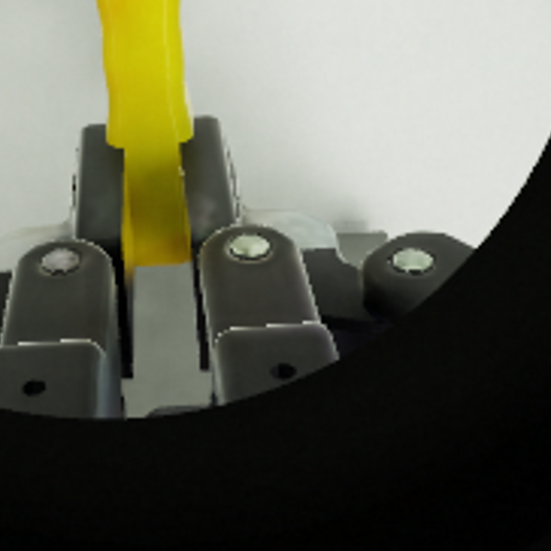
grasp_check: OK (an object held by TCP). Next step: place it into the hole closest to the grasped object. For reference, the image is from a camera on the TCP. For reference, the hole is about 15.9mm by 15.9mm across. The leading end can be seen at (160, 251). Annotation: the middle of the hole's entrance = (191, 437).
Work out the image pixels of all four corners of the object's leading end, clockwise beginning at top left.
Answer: (127, 234), (194, 231), (194, 270), (124, 273)
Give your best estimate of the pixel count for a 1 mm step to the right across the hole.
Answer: 6.0
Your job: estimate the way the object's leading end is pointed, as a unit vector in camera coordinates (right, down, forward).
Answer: [0.08, 0.91, 0.40]
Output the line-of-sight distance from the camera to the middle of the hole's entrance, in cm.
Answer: 21.7 cm
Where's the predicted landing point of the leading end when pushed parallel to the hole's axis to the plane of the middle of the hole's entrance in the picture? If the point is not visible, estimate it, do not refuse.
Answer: (175, 424)
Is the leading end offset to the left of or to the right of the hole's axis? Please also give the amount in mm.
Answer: left, 2 mm
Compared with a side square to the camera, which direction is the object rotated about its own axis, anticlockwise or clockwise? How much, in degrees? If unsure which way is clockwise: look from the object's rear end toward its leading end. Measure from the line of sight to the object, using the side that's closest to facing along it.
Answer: clockwise, 4°
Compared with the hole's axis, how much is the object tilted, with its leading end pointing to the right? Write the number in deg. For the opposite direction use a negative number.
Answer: 0
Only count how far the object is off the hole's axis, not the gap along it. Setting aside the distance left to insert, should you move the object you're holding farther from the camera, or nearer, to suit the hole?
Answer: Nearer
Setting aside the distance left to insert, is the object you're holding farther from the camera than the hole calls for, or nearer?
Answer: Farther
